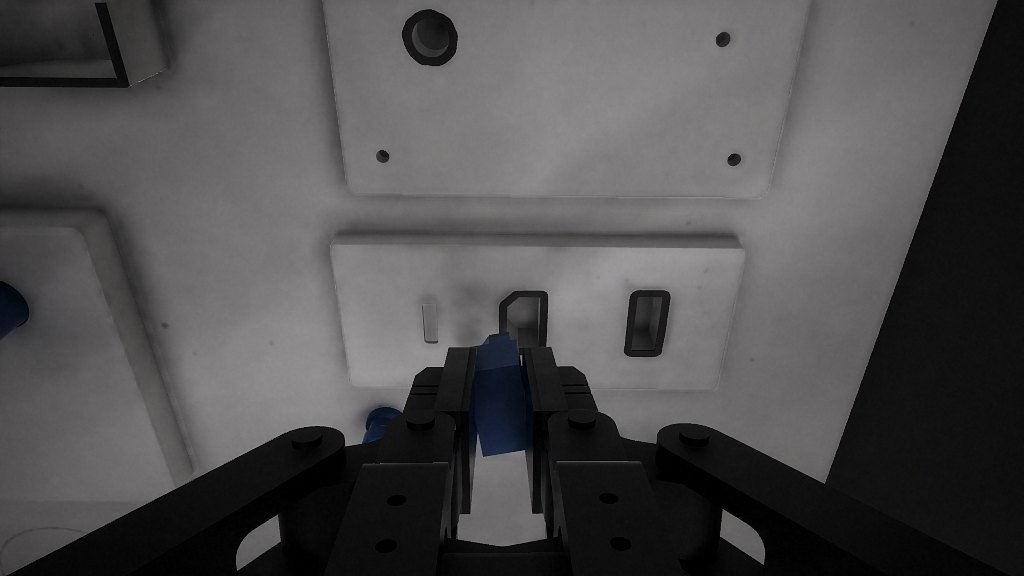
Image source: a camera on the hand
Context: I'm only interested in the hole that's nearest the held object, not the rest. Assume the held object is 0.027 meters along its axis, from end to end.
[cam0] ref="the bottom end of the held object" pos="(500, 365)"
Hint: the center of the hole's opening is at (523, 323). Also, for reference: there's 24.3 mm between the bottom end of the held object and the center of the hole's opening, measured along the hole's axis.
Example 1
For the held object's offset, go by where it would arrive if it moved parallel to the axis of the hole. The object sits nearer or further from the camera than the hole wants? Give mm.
Nearer, 3.1 mm.
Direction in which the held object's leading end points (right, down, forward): [-0.02, -0.28, 0.96]

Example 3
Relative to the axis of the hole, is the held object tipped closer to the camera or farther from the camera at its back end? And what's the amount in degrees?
15° closer

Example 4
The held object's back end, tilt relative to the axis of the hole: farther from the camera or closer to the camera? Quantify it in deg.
15° closer
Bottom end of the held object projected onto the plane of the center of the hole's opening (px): (501, 314)

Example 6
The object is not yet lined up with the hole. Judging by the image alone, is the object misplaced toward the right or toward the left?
Toward the left
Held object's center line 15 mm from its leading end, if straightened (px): (498, 402)
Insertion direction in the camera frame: [0.01, -0.51, 0.86]
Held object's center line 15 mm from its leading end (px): (500, 389)
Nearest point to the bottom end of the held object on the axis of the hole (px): (523, 374)
